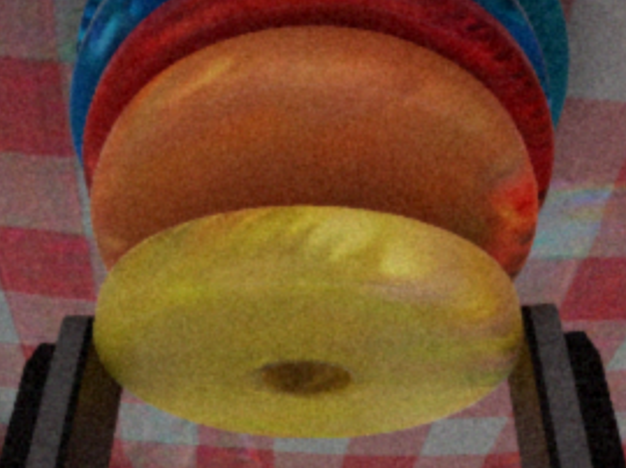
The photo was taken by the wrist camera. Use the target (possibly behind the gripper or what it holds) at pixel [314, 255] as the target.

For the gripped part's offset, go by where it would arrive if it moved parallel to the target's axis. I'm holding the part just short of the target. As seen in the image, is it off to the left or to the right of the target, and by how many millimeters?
To the left, 1 mm
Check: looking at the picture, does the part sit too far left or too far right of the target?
Too far left
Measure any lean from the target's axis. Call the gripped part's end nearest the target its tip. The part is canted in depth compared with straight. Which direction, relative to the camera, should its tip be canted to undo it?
Away from the camera
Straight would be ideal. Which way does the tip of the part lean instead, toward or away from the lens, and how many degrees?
Toward the lens, 12°
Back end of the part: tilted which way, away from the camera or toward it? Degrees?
Away from the camera, 12°
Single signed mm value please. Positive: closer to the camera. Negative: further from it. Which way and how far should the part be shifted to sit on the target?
6
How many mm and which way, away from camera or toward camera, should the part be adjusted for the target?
6 mm toward the camera.
